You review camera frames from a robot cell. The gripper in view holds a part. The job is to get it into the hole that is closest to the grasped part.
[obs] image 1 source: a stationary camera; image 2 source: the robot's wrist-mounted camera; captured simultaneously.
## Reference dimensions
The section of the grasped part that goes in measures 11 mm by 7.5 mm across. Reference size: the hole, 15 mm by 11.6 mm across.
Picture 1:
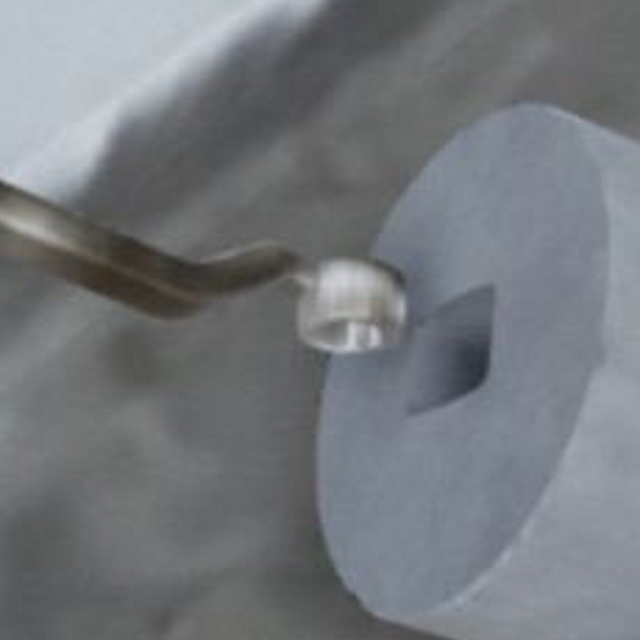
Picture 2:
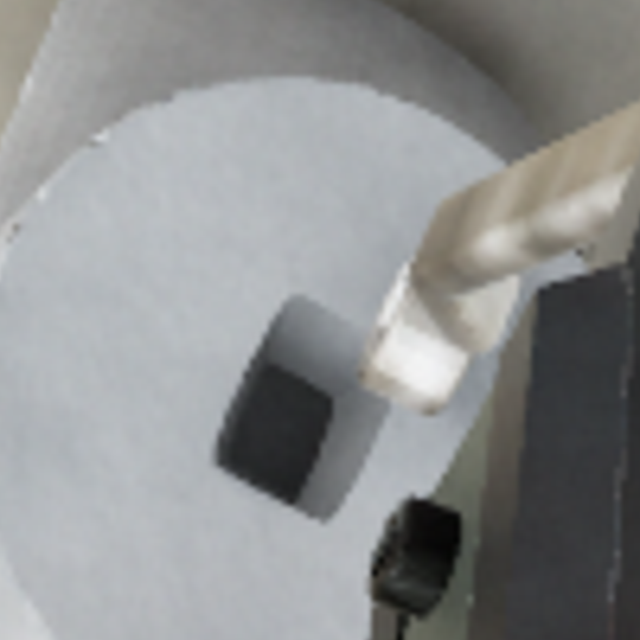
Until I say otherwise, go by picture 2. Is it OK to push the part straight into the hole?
No. Swing the part's back end 5° up in the image, pivoting on its leading end. Move the part 7 mm left and 5 mm down in the image. Then push it straight in.
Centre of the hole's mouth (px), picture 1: [449, 350]
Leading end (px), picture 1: [395, 321]
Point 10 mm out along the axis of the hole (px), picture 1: [364, 320]
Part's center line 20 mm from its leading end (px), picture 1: [236, 254]
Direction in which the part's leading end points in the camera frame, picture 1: [0.82, 0.41, 0.41]
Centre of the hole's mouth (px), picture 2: [310, 407]
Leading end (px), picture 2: [407, 345]
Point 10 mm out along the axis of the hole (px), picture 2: [350, 381]
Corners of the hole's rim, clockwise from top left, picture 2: [286, 286], [414, 357], [334, 531], [202, 459]
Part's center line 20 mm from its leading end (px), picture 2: [489, 309]
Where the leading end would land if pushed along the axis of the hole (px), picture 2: [397, 352]
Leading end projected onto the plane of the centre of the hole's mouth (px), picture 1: [415, 329]
